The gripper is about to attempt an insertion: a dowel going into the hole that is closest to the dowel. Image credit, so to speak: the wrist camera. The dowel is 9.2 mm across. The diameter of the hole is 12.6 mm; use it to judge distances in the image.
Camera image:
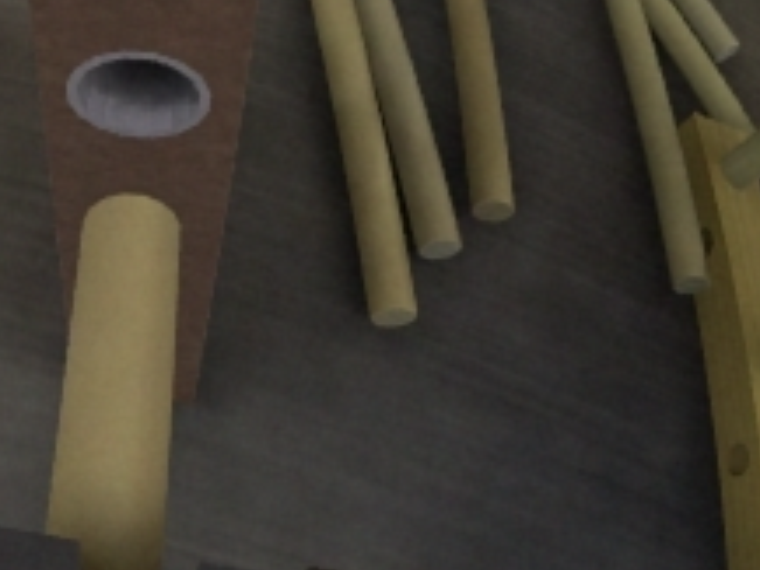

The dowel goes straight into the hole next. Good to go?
Not yet. Swing the dowel's back end 14.2° away from the camera, pivoting on its leading end. Then push it straight in.
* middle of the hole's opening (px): [138, 96]
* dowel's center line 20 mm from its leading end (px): [118, 388]
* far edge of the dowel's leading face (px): [128, 258]
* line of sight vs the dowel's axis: 44.8°
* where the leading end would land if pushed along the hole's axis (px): [143, 96]
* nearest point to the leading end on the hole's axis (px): [126, 225]
